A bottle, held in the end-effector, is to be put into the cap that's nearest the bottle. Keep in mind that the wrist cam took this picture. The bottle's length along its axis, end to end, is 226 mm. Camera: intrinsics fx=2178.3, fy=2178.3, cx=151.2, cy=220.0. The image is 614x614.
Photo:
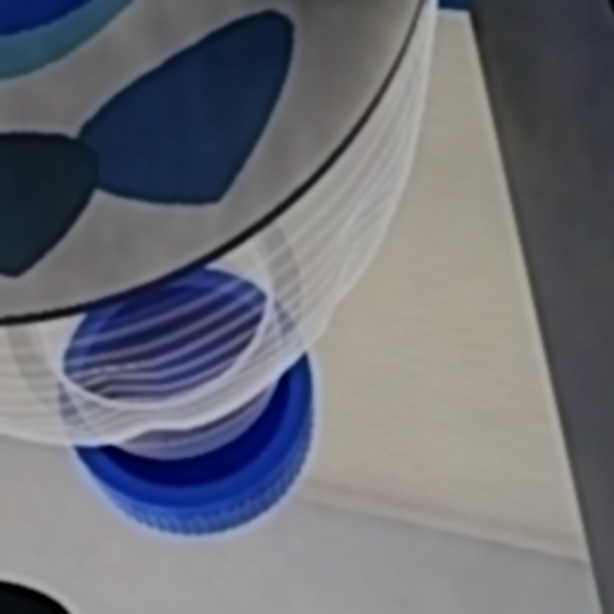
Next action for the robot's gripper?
Move the bottle 3.5 mm away from the camera. Then guide it straight in.
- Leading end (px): [171, 352]
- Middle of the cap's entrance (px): [183, 384]
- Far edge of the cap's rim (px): [151, 291]
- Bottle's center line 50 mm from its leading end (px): [103, 180]
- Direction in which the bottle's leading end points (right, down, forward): [0.13, 0.37, 0.92]
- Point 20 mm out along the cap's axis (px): [164, 328]
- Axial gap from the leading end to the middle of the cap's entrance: 21.2 mm
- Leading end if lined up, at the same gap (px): [163, 325]
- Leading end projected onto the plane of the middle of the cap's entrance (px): [191, 409]
